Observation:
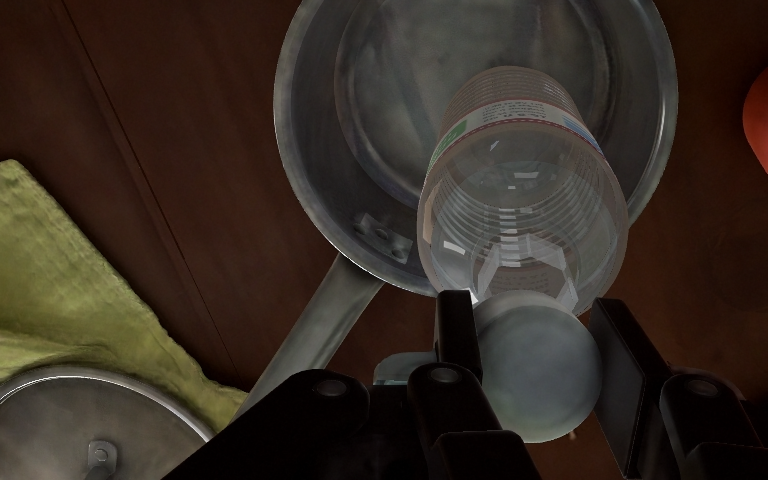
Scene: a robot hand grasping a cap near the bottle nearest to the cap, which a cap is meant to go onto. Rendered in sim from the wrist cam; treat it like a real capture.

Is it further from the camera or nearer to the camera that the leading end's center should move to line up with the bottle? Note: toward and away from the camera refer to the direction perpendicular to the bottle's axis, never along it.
Nearer
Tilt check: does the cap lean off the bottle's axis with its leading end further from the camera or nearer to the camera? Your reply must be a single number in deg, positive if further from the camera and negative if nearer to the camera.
13
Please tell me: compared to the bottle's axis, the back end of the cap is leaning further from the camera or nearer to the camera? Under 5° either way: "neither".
Nearer
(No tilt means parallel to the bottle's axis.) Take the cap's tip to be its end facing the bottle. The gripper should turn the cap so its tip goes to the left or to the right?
So the tip goes to the right.
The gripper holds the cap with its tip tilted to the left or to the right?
The tip is tilted to the left.
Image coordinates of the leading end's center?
(519, 354)
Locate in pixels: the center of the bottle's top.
(527, 297)
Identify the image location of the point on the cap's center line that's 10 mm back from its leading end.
(527, 367)
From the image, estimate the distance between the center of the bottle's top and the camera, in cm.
19.5 cm
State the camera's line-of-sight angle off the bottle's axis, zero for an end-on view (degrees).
25
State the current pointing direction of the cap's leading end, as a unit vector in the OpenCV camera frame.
[0.01, -0.12, 0.99]
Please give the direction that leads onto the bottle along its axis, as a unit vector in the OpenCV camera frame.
[0.13, -0.35, 0.93]
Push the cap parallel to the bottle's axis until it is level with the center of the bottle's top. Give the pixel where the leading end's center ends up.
(516, 313)
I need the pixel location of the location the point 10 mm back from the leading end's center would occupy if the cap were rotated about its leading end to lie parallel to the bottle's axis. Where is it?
(521, 377)
